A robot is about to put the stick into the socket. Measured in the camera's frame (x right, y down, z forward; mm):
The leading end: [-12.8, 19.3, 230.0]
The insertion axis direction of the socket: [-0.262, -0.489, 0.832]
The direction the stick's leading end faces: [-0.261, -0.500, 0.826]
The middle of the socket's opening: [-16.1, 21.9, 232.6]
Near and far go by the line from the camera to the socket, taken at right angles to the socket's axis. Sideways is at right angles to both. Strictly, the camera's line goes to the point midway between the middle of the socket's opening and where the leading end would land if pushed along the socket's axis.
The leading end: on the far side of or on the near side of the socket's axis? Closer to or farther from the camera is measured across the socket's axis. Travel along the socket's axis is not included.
near side
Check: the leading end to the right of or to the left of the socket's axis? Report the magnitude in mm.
right, 3.8 mm
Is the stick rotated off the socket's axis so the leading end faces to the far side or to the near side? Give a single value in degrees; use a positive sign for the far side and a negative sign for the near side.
-0.7
